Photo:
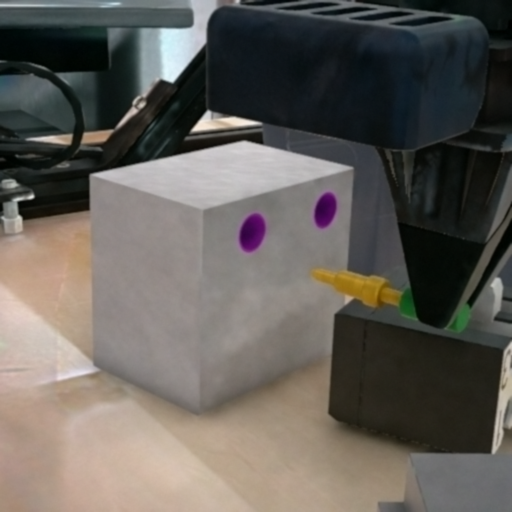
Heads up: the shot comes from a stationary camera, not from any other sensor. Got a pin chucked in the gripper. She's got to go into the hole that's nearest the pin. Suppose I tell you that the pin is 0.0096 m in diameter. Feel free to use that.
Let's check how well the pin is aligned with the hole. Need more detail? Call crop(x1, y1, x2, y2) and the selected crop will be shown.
crop(150, 150, 410, 410)
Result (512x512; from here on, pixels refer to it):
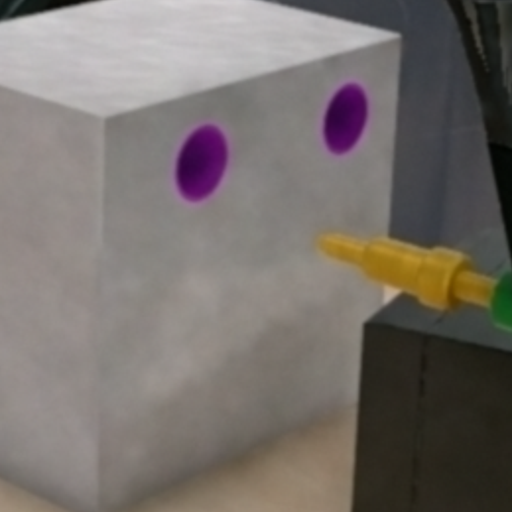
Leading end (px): (318, 241)
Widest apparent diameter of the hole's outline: 70 px
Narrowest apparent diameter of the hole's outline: 44 px
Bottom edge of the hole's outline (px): (191, 196)
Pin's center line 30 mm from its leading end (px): (471, 287)
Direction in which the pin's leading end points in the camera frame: [-0.79, -0.24, 0.56]
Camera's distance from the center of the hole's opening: 37.3 cm
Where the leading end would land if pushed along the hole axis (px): (194, 200)
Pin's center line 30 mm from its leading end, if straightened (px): (463, 289)

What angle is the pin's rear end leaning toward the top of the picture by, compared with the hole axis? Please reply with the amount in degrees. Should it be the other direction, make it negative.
1

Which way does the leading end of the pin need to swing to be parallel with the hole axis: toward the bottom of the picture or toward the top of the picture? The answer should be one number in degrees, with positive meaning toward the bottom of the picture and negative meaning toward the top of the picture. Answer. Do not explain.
-1

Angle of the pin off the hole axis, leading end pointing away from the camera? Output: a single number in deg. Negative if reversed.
-4

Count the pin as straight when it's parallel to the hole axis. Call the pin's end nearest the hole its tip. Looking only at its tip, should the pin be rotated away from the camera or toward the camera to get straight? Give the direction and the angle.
Away from the camera, 4°

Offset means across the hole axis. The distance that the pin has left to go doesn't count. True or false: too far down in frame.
True
